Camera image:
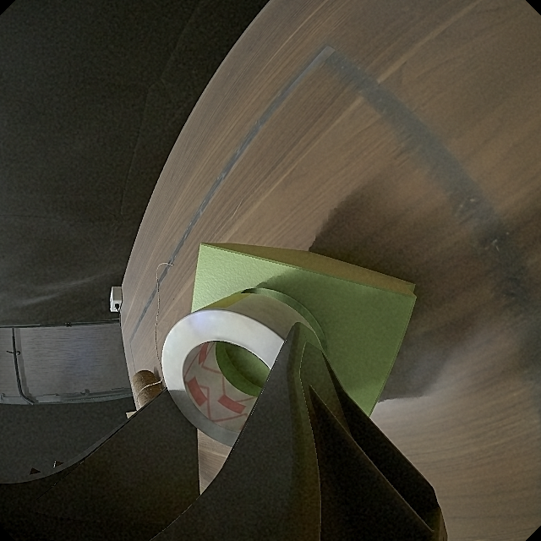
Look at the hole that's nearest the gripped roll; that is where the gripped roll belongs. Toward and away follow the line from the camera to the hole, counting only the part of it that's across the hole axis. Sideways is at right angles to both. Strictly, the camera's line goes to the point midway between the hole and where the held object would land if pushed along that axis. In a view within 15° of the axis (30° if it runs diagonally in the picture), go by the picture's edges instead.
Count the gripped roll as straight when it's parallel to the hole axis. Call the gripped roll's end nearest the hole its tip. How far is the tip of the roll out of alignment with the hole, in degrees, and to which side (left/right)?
3 degrees, left

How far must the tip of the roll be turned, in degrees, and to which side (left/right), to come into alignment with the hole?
3 degrees, right

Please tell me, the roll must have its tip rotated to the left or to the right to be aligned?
To the right.
